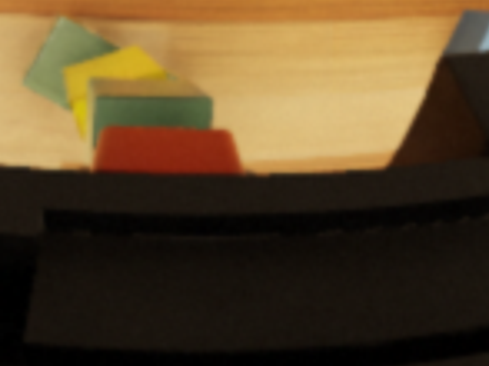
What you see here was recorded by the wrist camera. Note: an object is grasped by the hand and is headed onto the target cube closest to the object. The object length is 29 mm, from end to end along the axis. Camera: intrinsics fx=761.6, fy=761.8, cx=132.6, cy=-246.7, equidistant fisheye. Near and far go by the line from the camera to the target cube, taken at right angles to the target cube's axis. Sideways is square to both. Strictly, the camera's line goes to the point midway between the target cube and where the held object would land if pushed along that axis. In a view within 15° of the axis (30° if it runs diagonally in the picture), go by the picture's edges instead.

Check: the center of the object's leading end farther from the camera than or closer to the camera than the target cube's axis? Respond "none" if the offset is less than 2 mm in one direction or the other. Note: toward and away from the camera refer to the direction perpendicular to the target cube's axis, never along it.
farther

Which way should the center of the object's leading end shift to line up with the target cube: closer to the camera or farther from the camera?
closer

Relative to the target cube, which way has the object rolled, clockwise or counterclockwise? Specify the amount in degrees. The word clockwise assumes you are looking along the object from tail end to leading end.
counterclockwise, 1°
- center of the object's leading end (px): (164, 186)
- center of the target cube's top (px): (152, 153)
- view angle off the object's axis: 22°
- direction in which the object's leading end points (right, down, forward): [0.04, 0.18, 0.98]
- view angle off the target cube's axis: 17°

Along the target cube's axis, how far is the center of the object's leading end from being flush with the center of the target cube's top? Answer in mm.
Can't tell exactly from this far: about 5 to 25 mm. A closer look would help.
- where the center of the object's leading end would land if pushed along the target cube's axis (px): (152, 165)
